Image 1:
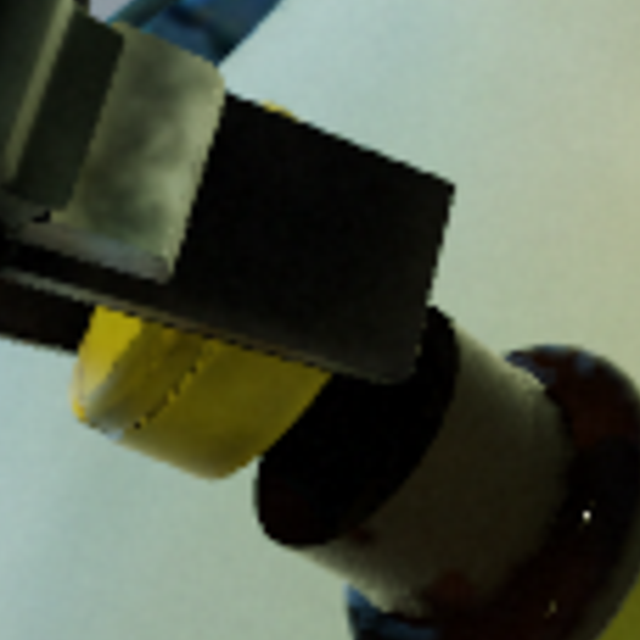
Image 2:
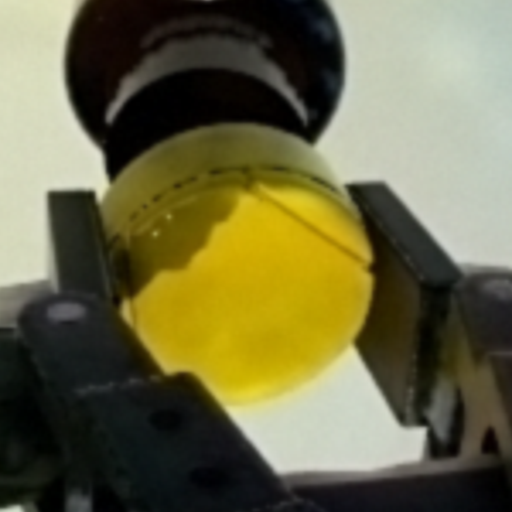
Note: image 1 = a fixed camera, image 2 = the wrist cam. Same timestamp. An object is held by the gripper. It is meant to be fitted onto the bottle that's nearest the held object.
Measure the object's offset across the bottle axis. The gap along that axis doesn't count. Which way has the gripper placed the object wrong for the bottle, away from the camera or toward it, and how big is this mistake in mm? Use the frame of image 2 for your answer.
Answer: Away from the camera, 6.2 mm.
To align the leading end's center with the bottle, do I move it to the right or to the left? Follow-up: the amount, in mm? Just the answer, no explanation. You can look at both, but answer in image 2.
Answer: 1.7 mm left
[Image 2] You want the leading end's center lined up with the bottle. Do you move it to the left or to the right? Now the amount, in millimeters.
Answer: 1.7 mm left
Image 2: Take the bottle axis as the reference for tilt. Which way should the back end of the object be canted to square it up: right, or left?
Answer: It should be canted left.
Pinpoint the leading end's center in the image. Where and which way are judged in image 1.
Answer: (292, 321)
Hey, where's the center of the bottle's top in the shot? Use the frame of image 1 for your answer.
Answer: (353, 418)
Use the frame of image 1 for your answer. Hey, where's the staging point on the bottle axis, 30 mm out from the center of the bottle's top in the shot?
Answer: (144, 278)
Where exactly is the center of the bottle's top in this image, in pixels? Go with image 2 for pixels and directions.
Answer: (206, 157)
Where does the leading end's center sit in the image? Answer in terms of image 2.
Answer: (220, 236)
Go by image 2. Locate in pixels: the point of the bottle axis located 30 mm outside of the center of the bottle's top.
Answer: (208, 286)
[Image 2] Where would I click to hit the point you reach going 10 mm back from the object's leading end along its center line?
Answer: (233, 278)
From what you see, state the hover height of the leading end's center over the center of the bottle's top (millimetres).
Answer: 11.8
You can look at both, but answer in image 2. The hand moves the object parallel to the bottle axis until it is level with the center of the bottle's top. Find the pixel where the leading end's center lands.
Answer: (218, 189)
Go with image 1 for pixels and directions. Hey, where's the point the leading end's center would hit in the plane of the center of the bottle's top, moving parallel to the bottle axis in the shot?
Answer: (365, 373)
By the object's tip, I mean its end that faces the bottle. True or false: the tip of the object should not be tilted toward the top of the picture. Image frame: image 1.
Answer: True
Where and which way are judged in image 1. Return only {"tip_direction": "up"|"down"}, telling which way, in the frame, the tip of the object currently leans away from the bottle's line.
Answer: {"tip_direction": "up"}
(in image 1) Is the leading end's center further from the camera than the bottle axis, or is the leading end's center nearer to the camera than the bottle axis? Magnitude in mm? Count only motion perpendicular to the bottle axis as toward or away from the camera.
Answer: 3.9 mm further
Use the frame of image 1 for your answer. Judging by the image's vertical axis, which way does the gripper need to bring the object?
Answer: Down
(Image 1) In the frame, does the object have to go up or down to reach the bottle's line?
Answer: It has to go down in the frame.
